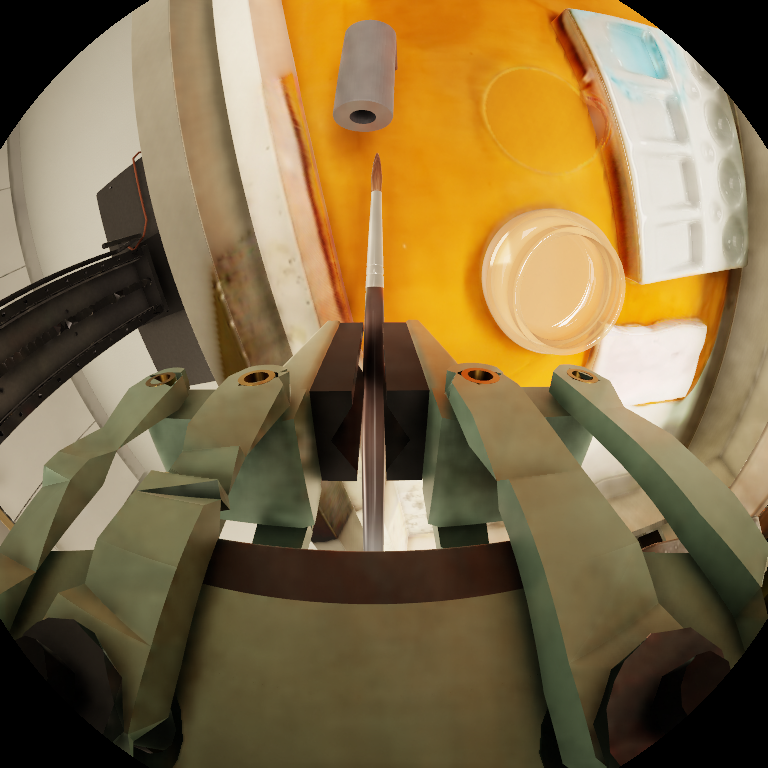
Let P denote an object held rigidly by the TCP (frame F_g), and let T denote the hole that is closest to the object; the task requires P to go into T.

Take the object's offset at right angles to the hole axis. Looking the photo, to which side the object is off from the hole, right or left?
Right
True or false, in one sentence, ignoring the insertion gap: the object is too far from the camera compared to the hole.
True, it is too far from the camera.
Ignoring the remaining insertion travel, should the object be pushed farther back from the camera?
No.
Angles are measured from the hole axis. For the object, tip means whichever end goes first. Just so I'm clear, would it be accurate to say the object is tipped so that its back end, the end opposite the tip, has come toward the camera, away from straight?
Yes
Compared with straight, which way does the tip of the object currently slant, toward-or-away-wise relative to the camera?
Away from the camera
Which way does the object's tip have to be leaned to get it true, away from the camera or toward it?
Toward
